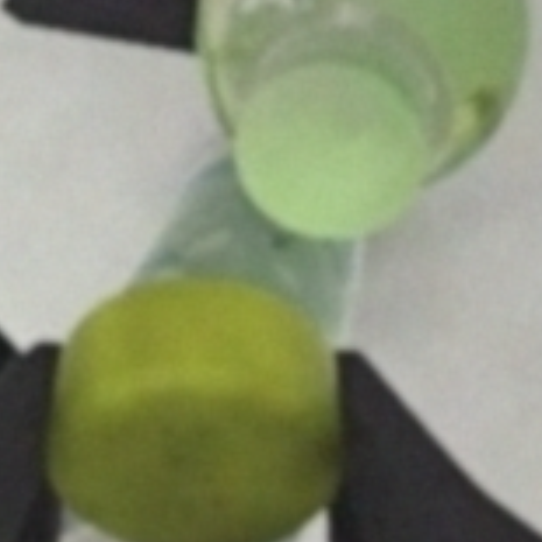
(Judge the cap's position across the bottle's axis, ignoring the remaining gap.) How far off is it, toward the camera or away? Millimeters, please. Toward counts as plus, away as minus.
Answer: -14.3 mm

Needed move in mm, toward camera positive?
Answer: 14.3 mm

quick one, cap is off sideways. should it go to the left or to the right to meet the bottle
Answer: to the right

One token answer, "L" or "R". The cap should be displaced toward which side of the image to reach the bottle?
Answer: R

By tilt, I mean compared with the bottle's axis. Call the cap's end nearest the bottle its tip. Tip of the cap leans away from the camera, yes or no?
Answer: No

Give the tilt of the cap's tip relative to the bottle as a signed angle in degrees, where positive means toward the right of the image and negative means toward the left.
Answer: -12°
